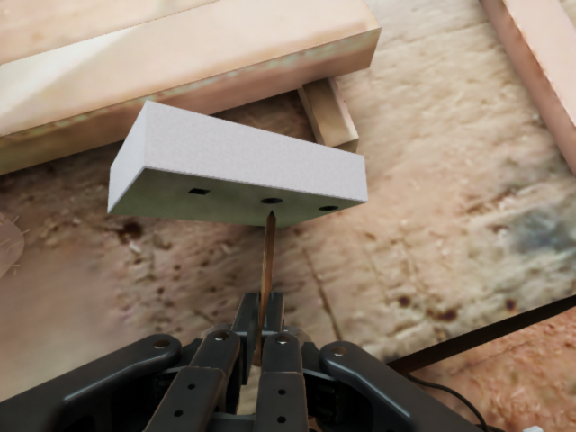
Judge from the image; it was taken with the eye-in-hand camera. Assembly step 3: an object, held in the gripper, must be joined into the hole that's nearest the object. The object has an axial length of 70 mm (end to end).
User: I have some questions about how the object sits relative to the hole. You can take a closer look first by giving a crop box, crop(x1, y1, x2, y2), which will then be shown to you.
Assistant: crop(230, 190, 330, 290)
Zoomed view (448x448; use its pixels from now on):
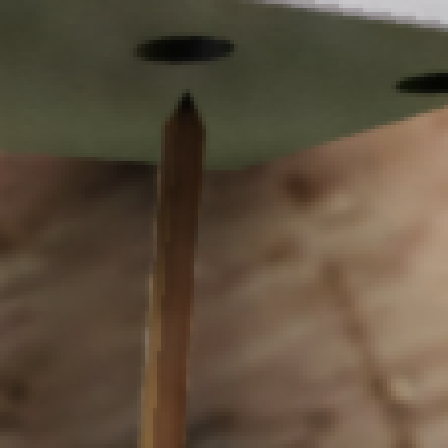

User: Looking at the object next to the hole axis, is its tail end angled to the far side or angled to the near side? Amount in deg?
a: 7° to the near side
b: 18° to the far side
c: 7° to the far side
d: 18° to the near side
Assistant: c

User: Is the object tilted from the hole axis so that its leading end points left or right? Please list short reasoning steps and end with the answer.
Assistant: Leading end at (187, 88)
30 mm back along its center line: (166, 376)
If it were straight, that would be at (196, 377)
The difference has a component of 30.1 px left
At about 9.78 px/mm, that's 30.1 / 9.78 = 3.1 mm
Its tail end leans asin(3.1 / 30) = 6° that way, so its leading end points right
Answer: right

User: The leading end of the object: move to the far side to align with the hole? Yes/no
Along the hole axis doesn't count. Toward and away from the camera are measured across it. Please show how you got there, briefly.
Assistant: Leading end at (187, 88), hole at (184, 50)
Gap along the axis ≈ 2.7 mm
Pushed straight in, it lands at (186, 63)
Its miss has a component of 13.8 px to the far side
Scale that way ≈ 2.39 px/mm
Offset = 13.8 / 2.39 = 5.8 mm
Answer: no

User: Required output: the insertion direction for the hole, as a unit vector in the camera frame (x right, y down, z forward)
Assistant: [-0.04, -0.98, 0.21]

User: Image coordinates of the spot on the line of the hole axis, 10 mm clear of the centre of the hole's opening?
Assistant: (187, 146)

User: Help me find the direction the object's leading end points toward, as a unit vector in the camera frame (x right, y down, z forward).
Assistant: [0.07, -0.99, 0.09]
